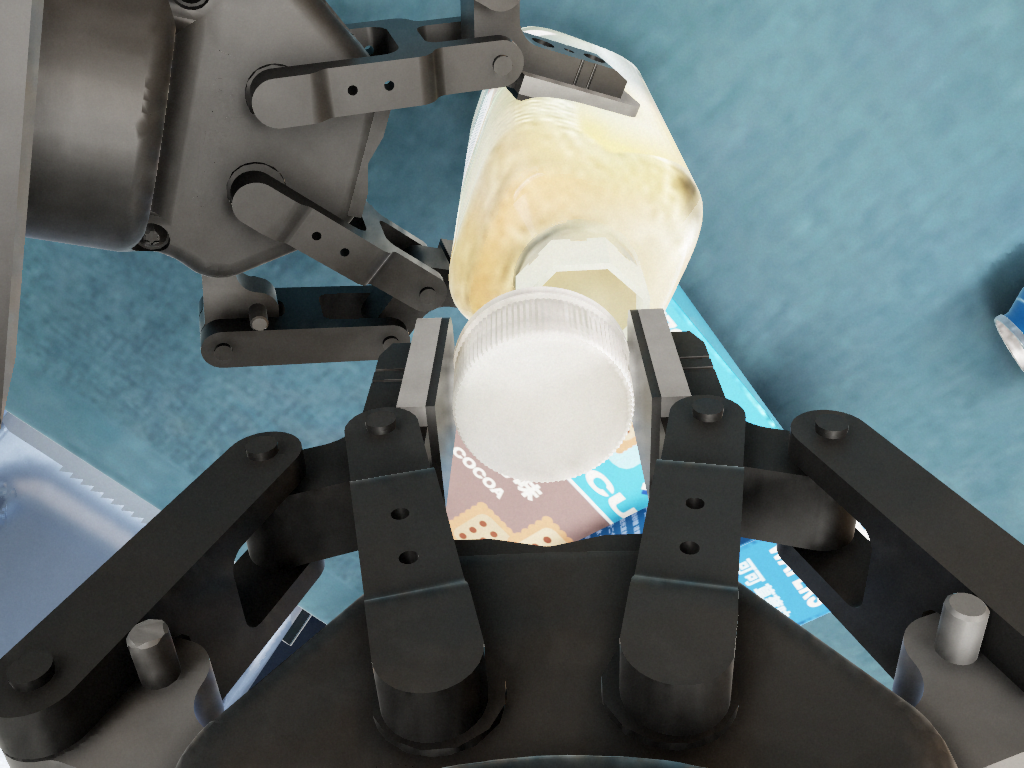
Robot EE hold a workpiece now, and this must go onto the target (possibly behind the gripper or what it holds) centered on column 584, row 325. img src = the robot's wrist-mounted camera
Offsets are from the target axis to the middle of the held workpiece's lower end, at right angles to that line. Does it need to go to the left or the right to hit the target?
right
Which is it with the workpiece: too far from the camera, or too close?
Too far from the camera, 1.1 mm.
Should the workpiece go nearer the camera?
Yes
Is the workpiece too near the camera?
No
